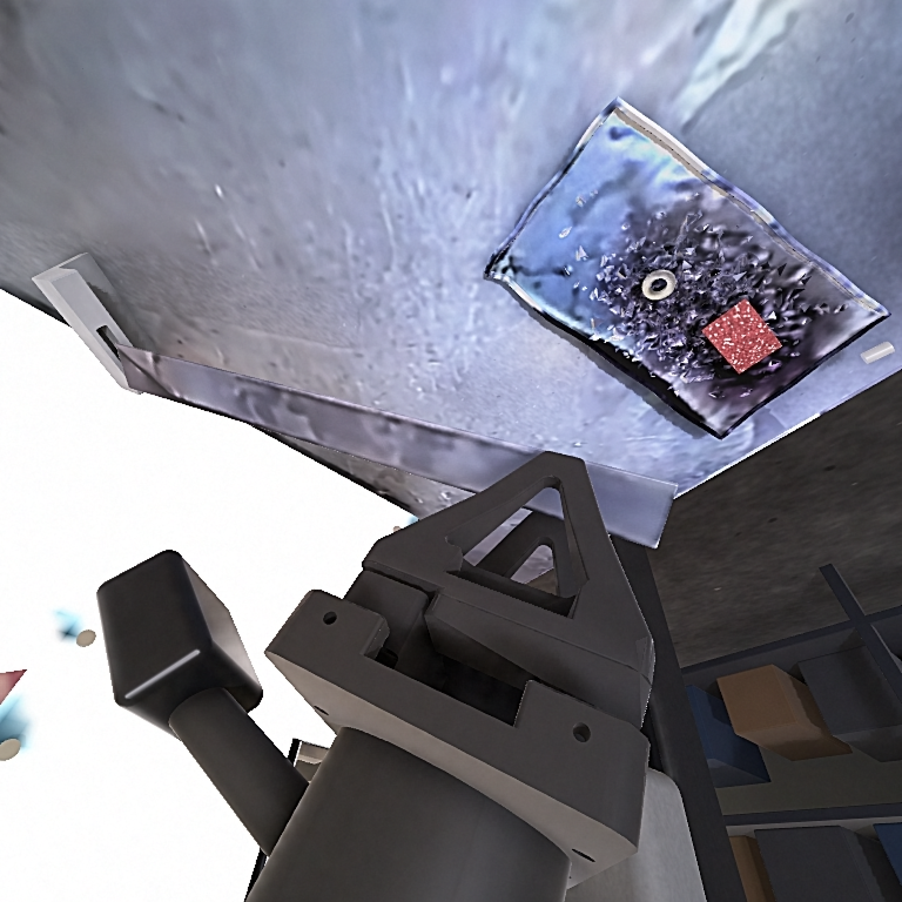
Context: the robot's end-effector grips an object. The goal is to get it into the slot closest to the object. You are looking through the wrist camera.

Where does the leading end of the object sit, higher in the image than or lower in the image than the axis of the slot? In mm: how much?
lower, 7.8 mm
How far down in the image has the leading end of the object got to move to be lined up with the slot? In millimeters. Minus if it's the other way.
-7.8
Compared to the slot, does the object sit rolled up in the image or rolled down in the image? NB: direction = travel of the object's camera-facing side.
up
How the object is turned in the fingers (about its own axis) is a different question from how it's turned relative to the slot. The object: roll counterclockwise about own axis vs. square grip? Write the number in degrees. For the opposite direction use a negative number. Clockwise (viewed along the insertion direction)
-17
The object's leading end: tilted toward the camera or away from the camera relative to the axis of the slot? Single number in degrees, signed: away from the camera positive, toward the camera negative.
-9
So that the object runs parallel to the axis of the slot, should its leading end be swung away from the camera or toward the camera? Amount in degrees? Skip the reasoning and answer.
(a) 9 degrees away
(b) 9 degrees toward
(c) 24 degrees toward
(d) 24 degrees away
a
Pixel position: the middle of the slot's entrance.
[119, 351]
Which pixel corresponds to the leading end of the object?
[123, 366]
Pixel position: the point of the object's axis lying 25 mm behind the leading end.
[150, 373]
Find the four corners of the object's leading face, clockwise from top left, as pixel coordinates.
[114, 344], [118, 343], [131, 386], [128, 387]
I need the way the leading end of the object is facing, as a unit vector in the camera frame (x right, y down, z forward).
[-0.90, -0.24, 0.37]
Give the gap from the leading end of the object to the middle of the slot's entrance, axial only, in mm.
10.2 mm
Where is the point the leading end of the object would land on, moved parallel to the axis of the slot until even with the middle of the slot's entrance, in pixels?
[115, 363]
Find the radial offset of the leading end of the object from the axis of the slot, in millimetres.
7.8 mm
